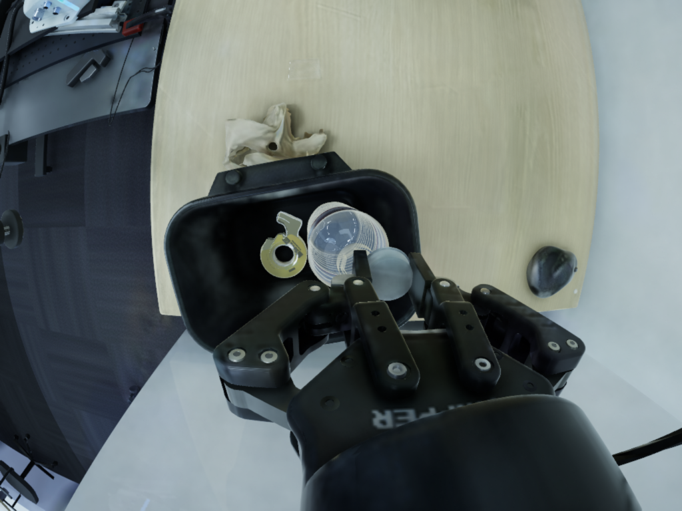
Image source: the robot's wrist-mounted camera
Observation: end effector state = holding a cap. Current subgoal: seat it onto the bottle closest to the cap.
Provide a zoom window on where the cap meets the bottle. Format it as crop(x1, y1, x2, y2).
crop(310, 200, 420, 310)
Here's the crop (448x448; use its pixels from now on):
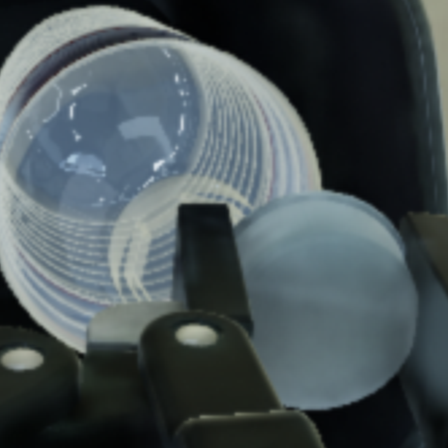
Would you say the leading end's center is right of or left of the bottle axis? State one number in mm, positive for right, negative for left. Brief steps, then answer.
Leading end at (310, 286), bottle at (201, 274)
Gap along the axis ≈ 15.9 mm
Pushed straight on, it lands at (284, 257)
Its miss has a component of 82.5 px right
Scale that way ≈ 6.38 px/mm
Offset = 82.5 / 6.38 = 12.9 mm
Answer: 12.9
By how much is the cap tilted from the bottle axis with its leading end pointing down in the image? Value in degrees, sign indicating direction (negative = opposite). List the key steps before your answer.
Leading end at (310, 286)
10 mm back along its center line: (320, 319)
If it were straight, that would be at (329, 306)
The difference has a component of 12.5 px down in the image
At about 7.16 px/mm, that's 12.5 / 7.16 = 1.7 mm
Its rear end leans asin(1.7 / 10) = 10° that way, so its leading end points up in the image
Answer: -10
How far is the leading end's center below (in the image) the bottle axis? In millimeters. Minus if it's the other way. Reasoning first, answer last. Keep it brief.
Leading end at (310, 286), bottle at (201, 274)
Gap along the axis ≈ 15.9 mm
Pushed straight on, it lands at (284, 257)
Its miss has a component of 14.4 px up in the image
Scale that way ≈ 6.33 px/mm
Offset = 14.4 / 6.33 = 2.3 mm
Answer: -2.3
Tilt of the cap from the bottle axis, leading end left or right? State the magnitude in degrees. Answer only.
right, 6°
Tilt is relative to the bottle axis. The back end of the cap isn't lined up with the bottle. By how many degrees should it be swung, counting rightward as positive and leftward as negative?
+6°
